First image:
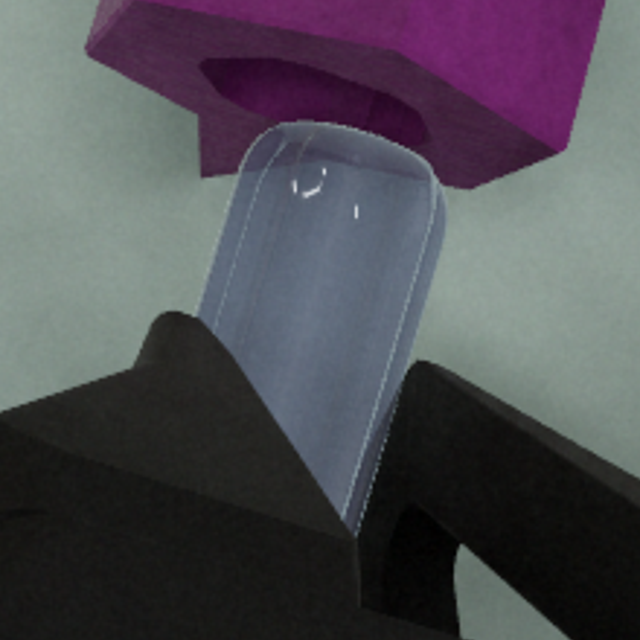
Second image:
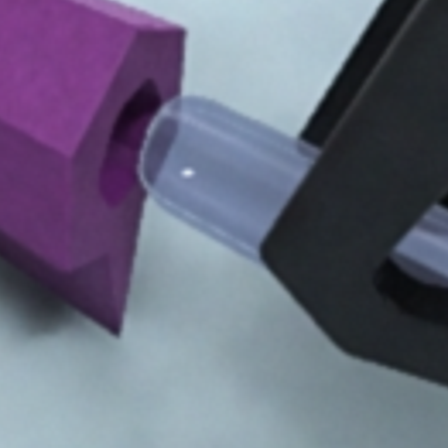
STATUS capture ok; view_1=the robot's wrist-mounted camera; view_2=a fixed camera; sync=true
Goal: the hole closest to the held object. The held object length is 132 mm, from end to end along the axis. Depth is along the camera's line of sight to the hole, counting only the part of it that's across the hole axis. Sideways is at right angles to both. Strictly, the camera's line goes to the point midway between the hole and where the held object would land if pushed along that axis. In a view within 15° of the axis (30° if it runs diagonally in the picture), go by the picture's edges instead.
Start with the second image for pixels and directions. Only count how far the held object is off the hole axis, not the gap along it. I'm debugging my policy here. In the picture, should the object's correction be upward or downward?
Downward
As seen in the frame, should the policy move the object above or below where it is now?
Below
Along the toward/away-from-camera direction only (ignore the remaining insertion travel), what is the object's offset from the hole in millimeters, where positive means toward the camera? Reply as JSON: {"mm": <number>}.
{"mm": -4.9}
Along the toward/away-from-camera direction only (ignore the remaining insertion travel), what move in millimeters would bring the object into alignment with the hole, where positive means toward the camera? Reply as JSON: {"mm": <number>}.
{"mm": 4.9}
